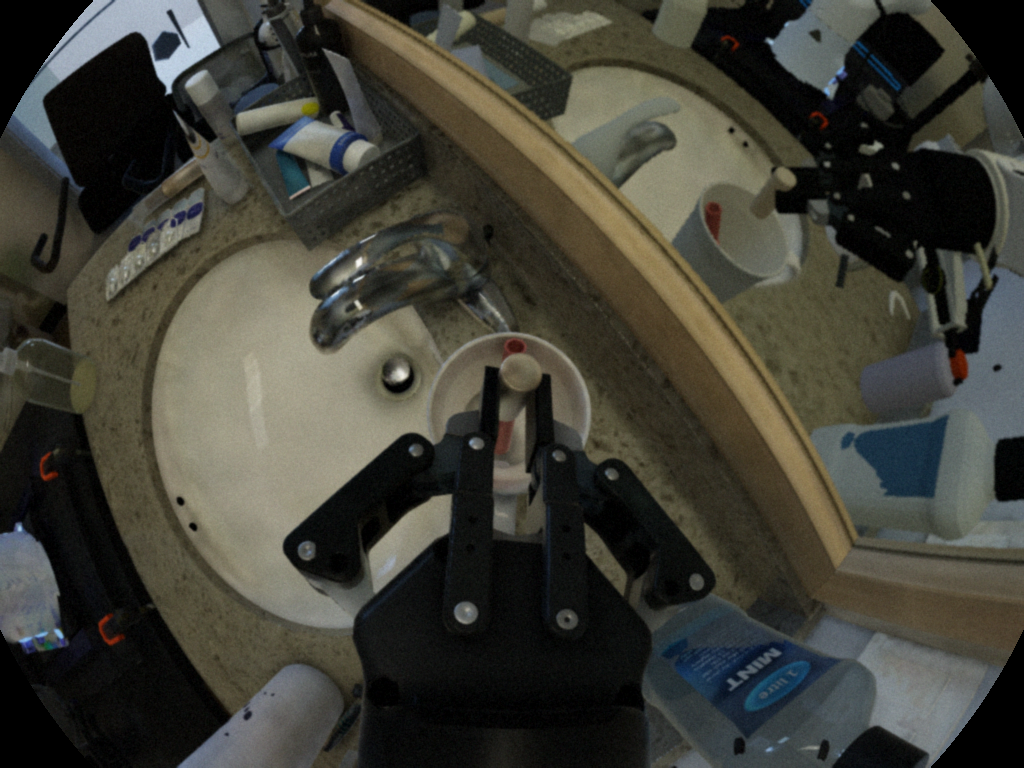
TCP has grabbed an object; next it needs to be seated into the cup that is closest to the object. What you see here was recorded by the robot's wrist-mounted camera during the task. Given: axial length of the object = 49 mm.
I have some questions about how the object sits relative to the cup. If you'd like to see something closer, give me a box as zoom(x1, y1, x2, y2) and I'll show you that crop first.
zoom(400, 250, 680, 530)
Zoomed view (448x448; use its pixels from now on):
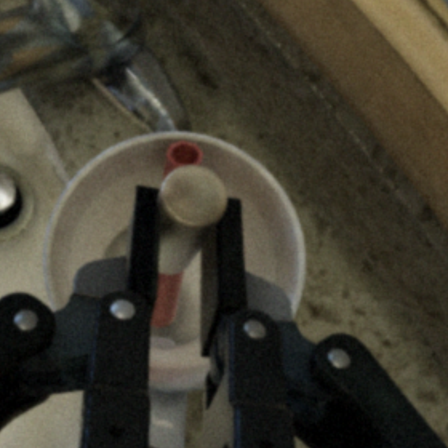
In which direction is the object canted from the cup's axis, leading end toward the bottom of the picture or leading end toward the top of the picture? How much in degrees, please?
8 degrees down
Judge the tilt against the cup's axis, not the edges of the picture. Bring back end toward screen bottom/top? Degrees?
Toward screen bottom, 8°
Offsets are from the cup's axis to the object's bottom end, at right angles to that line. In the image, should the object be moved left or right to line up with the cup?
Right
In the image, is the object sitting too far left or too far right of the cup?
Left
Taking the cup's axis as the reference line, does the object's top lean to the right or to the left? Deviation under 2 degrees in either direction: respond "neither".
right
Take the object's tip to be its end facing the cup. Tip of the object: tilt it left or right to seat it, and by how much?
Right by 5°
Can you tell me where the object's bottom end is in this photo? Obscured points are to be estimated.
[167, 249]
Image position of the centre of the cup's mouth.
[176, 258]
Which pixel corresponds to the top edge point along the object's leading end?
[167, 224]
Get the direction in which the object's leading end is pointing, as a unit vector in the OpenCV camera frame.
[-0.15, 0.33, 0.93]
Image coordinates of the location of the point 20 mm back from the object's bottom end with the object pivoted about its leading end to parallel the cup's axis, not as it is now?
[171, 240]
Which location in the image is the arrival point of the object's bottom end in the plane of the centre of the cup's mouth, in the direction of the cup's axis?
[165, 256]
